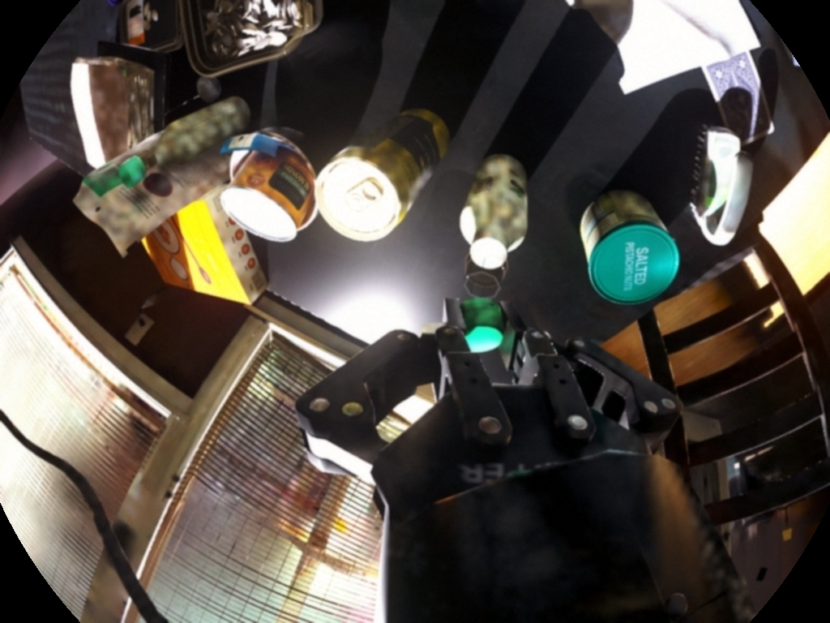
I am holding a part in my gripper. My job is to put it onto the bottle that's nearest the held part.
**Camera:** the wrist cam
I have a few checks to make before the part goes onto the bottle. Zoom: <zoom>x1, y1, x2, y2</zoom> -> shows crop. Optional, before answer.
<zoom>440, 240, 550, 350</zoom>
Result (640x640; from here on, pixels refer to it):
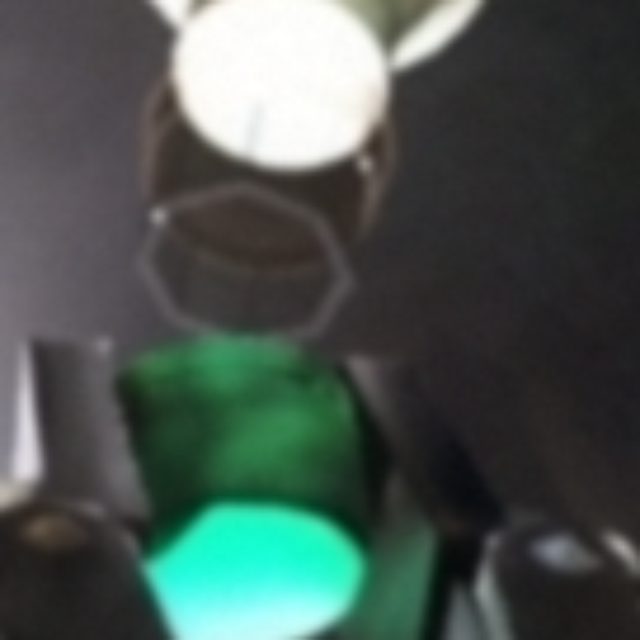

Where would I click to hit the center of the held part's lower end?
(220, 425)

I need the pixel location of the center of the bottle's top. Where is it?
(241, 268)

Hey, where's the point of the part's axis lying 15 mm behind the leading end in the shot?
(232, 558)

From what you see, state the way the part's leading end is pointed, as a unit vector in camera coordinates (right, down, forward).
[0.05, -0.78, 0.63]

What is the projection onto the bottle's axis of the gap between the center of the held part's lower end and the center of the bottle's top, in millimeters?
9.9 mm

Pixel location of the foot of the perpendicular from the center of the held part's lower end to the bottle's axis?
(226, 341)

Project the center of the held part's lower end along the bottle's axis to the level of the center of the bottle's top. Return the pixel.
(234, 352)

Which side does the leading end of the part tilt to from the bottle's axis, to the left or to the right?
left

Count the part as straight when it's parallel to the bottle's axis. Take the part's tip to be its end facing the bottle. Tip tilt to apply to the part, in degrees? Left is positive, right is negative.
-13°

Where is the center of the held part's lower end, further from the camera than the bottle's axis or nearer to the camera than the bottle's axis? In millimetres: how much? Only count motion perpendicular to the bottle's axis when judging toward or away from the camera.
further, 10.8 mm

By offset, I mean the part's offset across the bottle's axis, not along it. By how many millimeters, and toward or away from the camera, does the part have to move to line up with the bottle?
10.8 mm toward the camera.

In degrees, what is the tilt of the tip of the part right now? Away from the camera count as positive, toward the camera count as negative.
-4°

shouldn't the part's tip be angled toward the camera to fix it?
no
